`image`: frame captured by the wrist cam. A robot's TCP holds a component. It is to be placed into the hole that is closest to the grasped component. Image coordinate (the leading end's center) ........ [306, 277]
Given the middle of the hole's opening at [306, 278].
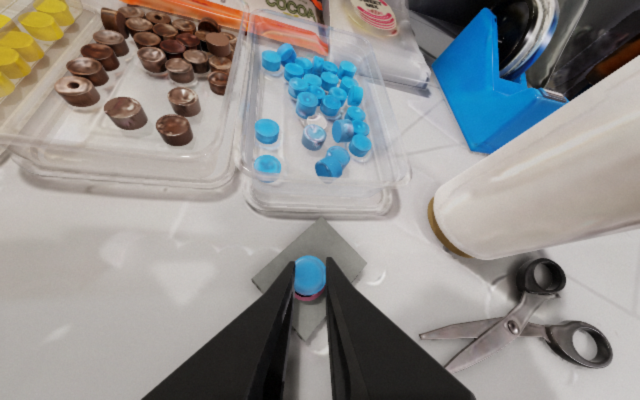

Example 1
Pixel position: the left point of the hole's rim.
[289, 277]

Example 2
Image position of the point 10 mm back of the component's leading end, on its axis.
[308, 274]

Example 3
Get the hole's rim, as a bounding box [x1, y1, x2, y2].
[289, 260, 323, 297]

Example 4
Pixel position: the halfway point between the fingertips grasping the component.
[310, 268]

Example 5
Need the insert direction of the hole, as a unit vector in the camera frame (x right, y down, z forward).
[-0.26, 0.44, 0.86]

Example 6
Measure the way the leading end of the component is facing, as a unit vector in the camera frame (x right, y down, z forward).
[-0.14, 0.45, 0.88]

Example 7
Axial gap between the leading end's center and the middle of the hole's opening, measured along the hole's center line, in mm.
Unclear when looking along the axis: roughly 0 to 7 mm. A side view would settle it.

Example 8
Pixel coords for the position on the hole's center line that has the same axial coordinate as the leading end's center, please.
[307, 277]

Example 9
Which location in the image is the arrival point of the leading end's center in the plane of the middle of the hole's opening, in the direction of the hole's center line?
[305, 277]

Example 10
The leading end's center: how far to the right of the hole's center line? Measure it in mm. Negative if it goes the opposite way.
-0.5

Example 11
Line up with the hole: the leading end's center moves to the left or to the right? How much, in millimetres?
0.5 mm right

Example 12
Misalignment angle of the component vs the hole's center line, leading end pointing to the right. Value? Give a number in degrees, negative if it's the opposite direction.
7

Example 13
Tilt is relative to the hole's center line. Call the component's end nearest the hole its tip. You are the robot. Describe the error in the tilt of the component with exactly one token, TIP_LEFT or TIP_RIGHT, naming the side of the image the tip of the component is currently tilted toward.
TIP_RIGHT
